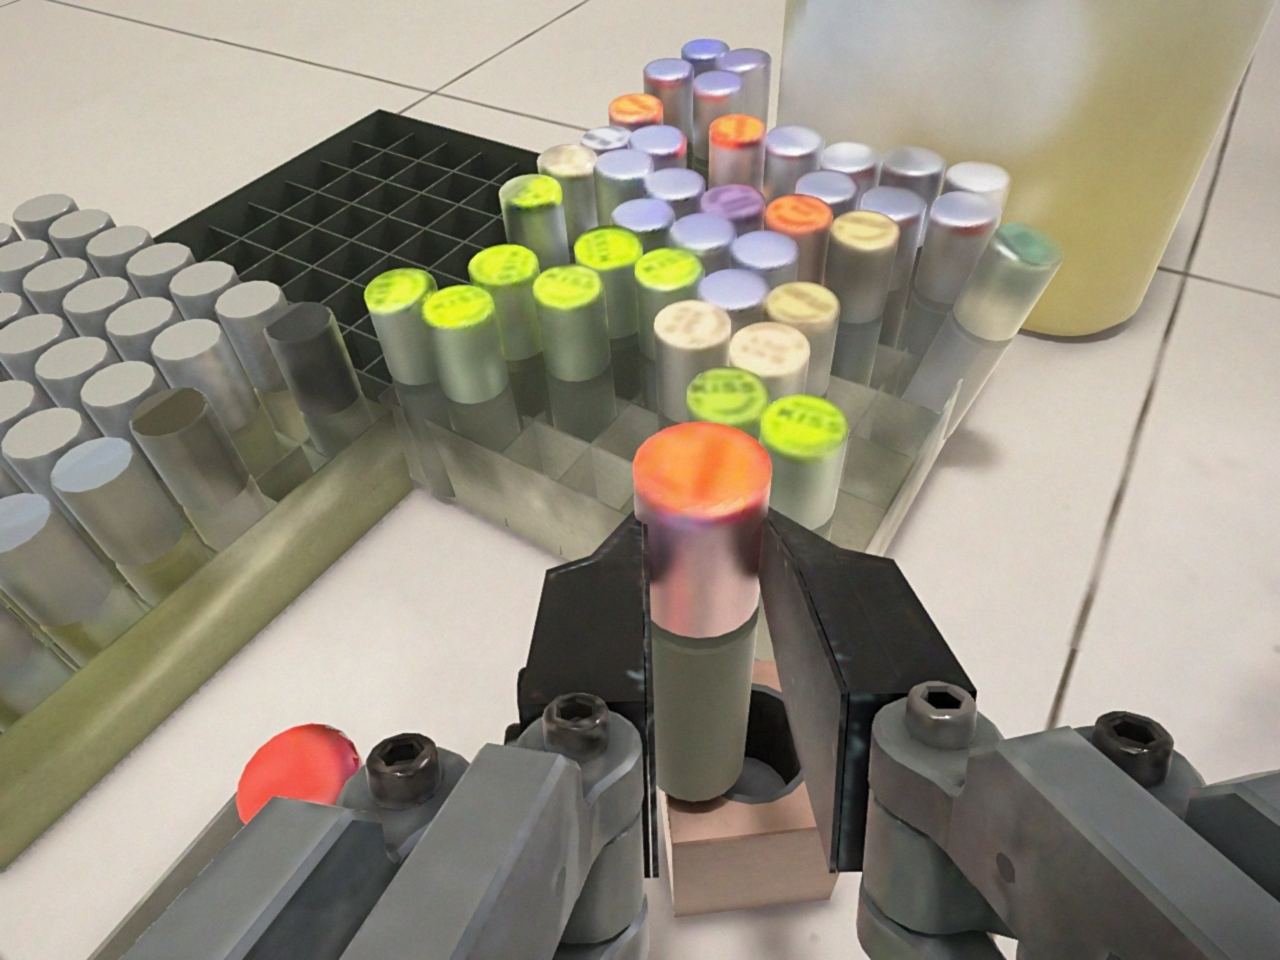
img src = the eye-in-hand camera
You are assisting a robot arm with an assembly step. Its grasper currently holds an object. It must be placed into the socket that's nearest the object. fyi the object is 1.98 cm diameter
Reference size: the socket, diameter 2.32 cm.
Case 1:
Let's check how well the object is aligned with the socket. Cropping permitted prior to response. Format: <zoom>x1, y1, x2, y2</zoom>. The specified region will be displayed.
<zoom>510, 480, 920, 890</zoom>
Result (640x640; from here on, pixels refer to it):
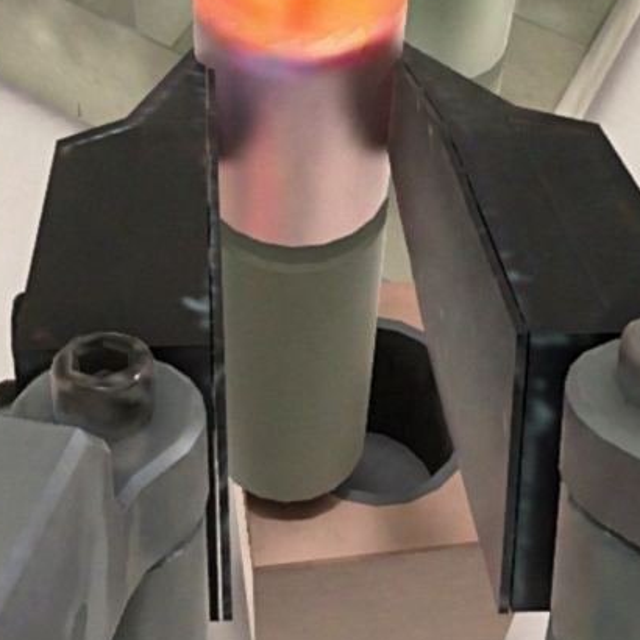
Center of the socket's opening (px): (373, 406)
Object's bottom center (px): (285, 436)
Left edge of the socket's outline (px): (284, 397)
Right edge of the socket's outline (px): (463, 415)
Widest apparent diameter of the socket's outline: 179 px
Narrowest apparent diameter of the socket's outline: 163 px
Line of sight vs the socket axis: 26°
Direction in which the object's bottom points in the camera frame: [0.02, 0.75, 0.66]
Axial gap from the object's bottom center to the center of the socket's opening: 2.6 mm
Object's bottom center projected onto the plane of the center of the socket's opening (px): (285, 445)
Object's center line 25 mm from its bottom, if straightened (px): (286, 341)
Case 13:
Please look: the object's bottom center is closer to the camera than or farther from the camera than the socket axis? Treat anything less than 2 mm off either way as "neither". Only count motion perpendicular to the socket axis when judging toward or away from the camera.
Closer
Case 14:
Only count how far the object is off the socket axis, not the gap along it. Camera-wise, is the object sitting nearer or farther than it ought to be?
nearer
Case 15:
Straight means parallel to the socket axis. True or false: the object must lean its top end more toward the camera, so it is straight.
True
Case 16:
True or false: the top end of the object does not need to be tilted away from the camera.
True
